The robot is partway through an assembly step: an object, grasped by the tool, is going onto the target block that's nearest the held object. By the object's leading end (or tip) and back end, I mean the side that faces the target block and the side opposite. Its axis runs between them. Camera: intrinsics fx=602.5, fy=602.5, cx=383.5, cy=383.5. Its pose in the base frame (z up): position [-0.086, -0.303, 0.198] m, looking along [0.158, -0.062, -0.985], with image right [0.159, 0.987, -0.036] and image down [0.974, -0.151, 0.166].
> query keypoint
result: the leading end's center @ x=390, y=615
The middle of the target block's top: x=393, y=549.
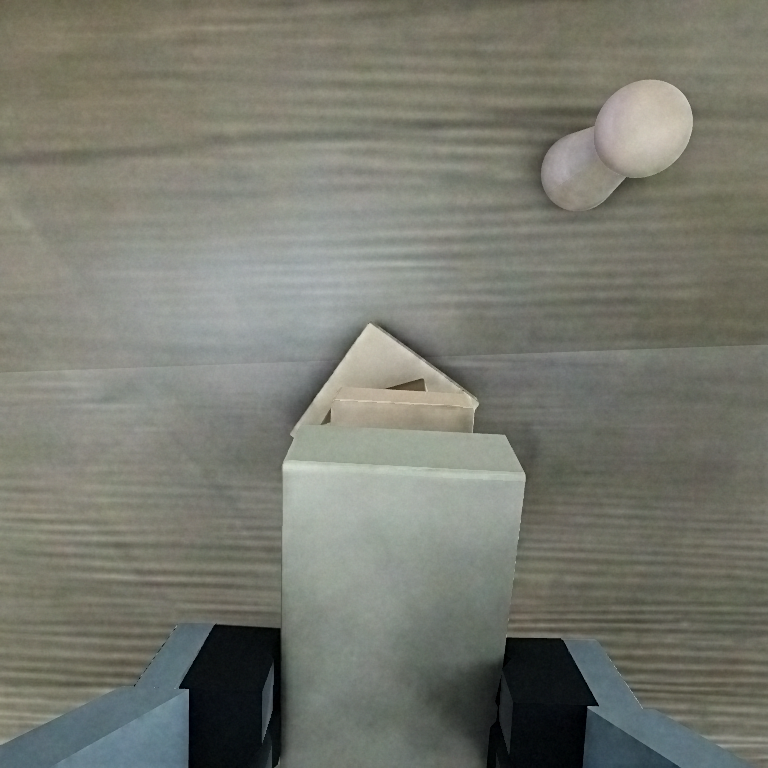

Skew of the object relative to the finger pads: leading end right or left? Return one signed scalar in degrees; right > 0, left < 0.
0

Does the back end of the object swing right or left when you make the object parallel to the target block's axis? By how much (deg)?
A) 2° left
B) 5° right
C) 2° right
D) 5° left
A

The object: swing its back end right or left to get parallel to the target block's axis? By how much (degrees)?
left, 2°

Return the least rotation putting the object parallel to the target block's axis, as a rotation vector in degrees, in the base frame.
[1, -6, 0]

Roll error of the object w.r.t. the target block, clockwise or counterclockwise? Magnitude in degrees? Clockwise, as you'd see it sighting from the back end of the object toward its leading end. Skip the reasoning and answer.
0°

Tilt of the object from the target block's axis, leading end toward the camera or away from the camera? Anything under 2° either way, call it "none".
toward

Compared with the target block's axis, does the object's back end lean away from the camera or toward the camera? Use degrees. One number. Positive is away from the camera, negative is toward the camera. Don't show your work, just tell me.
6

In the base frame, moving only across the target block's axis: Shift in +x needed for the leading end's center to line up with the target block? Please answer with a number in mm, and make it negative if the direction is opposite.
3.9

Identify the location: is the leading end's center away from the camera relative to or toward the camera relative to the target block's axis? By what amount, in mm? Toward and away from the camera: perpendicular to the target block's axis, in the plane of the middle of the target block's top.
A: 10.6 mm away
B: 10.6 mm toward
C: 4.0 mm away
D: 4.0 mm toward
D

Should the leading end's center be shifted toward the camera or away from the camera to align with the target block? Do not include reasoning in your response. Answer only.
away

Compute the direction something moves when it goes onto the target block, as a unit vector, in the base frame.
[0.00, 0.00, -1.00]

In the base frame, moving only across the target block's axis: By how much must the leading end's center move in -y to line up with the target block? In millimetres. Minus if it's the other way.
0.7

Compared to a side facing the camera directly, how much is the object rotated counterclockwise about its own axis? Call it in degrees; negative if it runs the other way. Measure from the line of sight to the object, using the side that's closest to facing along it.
-3

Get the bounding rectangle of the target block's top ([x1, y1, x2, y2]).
[317, 397, 477, 690]

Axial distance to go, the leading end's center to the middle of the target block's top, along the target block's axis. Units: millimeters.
31.7 mm

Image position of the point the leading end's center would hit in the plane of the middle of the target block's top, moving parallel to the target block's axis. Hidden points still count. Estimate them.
x=394, y=531
